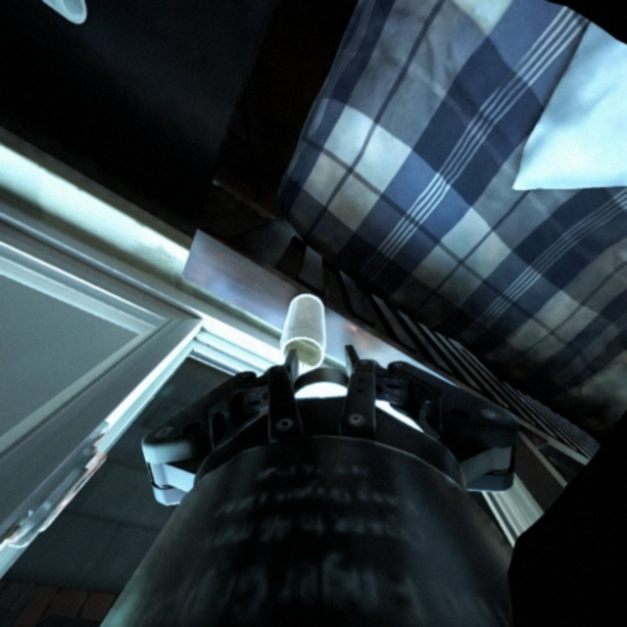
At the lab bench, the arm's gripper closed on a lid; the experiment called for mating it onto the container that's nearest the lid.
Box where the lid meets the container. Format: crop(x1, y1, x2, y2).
crop(250, 300, 400, 450)
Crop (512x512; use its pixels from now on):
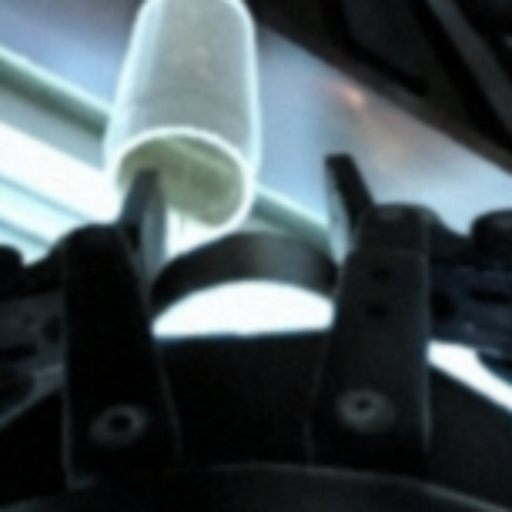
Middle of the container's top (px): (179, 188)
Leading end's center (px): (251, 311)
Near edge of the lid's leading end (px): (256, 229)
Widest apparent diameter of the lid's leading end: 209 px
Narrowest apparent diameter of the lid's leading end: 151 px
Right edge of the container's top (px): (255, 190)
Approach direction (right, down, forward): [0.01, -0.48, 0.87]
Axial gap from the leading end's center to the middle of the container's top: 34.9 mm
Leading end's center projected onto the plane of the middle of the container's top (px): (247, 198)

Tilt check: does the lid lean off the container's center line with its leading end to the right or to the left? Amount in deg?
0 deg

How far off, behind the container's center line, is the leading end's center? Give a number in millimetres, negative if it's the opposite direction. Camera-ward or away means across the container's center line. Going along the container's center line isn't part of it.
2.7

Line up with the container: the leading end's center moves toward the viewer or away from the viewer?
Toward

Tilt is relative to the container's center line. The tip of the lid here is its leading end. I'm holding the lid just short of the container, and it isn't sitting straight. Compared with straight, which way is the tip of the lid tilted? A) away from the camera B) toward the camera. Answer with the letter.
A

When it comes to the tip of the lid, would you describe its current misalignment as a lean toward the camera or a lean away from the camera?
Away
